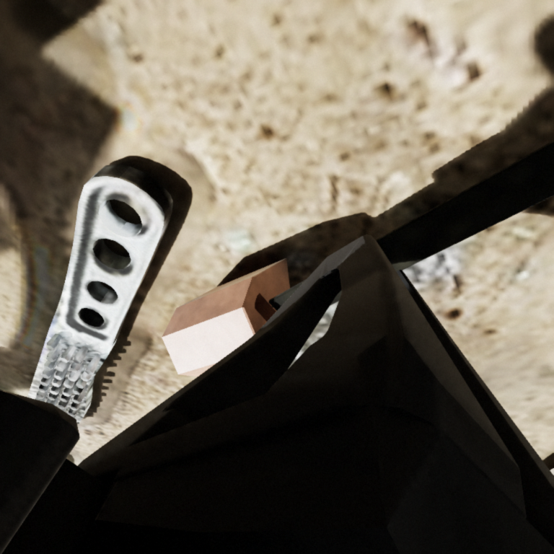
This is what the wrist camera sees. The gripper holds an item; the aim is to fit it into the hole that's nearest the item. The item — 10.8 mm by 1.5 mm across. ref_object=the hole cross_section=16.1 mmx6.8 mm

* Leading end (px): [279, 312]
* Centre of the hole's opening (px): [270, 315]
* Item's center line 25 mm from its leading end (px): [343, 279]
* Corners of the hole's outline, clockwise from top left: [258, 291], [286, 323], [283, 339], [253, 307]
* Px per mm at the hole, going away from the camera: 1.7
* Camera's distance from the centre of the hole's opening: 13.9 cm
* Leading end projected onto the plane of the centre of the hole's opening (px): [267, 317]
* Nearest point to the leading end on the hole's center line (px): [283, 311]
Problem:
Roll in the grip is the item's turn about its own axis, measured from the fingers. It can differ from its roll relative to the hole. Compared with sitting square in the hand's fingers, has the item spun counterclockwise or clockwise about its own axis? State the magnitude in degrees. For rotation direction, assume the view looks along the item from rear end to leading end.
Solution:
1 degree clockwise
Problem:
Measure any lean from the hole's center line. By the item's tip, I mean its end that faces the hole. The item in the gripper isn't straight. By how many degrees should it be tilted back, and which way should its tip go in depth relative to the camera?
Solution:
7°, tip toward the camera
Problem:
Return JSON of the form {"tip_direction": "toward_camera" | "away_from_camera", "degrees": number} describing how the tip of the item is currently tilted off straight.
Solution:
{"tip_direction": "away_from_camera", "degrees": 7}
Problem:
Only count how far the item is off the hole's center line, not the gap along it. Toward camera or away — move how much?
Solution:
2.1 mm away from the camera.
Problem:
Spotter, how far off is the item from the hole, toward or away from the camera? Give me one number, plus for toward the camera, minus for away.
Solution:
+2.1 mm
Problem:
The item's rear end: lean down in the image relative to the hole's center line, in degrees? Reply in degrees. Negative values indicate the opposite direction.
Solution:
-7
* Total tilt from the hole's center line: 10 degrees
